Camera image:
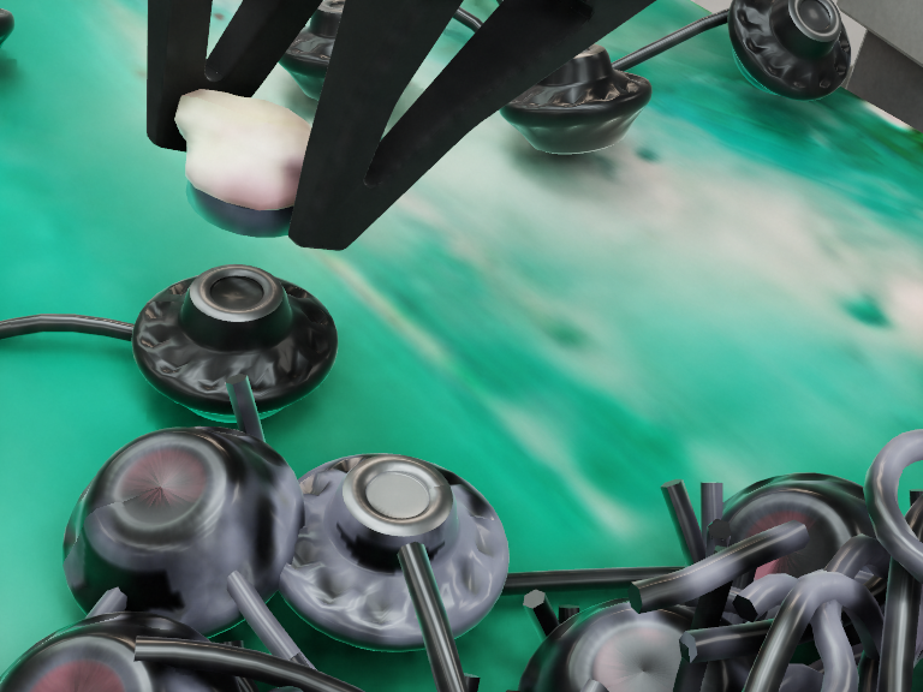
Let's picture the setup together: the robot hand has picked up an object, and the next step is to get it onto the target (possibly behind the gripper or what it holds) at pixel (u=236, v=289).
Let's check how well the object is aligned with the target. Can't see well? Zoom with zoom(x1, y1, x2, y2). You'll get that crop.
zoom(80, 80, 440, 440)
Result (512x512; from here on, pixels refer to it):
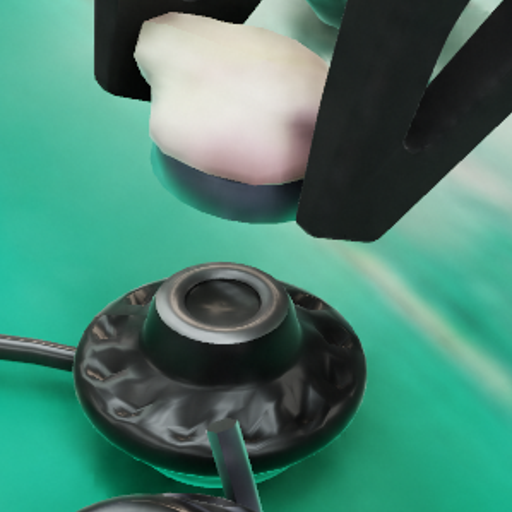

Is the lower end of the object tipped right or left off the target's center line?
Left

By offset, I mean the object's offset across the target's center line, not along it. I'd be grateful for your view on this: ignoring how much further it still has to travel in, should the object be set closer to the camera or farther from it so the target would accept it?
closer

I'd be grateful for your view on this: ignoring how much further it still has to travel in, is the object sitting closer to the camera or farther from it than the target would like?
farther
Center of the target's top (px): (222, 298)
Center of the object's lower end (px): (247, 166)
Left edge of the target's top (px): (153, 296)
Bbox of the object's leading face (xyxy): [149, 113, 342, 224]
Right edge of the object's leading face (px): (342, 177)
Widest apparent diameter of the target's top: 138 px
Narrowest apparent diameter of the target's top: 84 px
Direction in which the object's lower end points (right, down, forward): [-0.22, 0.75, 0.63]
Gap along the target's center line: 19.8 mm
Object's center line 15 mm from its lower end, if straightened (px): (249, 67)
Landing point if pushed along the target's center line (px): (244, 286)
